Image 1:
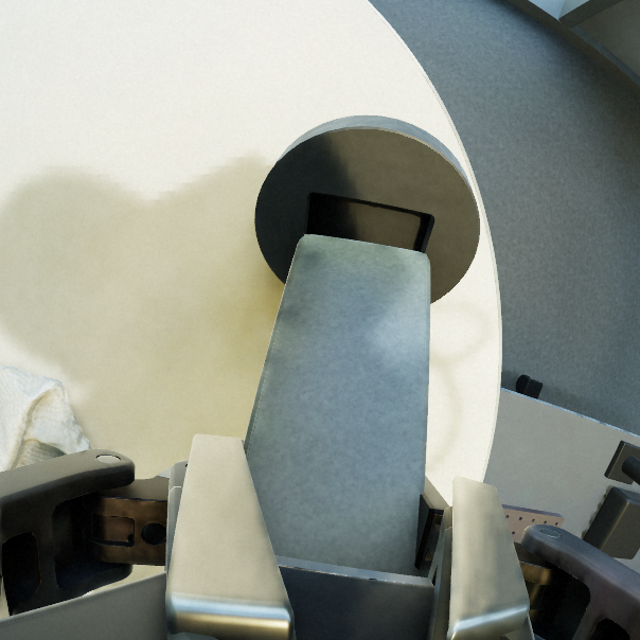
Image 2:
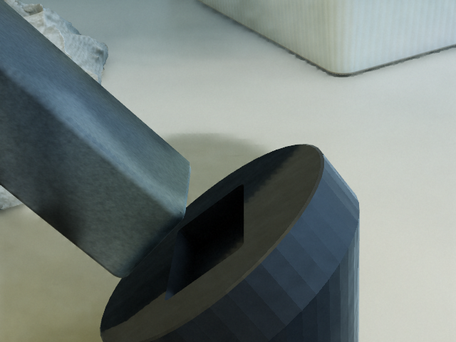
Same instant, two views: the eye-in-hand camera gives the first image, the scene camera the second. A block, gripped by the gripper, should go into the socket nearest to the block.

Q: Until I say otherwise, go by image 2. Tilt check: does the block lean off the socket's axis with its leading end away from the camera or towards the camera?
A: towards
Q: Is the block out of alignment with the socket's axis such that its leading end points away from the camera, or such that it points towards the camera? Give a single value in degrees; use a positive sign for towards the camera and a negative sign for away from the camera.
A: 3
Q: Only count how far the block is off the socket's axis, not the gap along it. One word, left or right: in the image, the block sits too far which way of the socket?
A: left
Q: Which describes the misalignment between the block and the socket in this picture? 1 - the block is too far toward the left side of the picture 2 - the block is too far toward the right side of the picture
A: 1
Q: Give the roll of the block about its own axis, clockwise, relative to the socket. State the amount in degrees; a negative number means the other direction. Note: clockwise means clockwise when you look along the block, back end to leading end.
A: -1
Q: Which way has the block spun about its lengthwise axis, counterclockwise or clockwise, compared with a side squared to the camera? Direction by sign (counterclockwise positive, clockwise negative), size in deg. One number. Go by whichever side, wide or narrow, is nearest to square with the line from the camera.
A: -21
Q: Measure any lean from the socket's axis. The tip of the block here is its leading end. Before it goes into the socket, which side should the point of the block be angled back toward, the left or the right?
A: It should be angled back toward the left.
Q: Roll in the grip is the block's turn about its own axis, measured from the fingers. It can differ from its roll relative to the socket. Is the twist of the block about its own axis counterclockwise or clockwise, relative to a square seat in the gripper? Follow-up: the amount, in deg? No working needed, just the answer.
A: counterclockwise, 3 deg
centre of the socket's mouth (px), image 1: (366, 234)
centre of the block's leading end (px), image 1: (362, 267)
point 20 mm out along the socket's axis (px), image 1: (362, 259)
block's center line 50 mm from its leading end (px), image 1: (347, 367)
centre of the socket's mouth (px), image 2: (207, 237)
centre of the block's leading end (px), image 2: (161, 221)
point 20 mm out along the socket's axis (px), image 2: (167, 193)
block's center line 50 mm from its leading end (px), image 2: (41, 120)
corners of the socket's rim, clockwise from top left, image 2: (177, 230), (243, 182), (243, 245), (163, 302)
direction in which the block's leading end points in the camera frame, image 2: [0.73, 0.64, 0.22]
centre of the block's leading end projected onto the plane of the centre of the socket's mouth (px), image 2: (188, 251)
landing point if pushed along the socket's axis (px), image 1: (364, 249)
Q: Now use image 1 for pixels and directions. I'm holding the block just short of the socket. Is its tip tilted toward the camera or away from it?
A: Toward the camera.
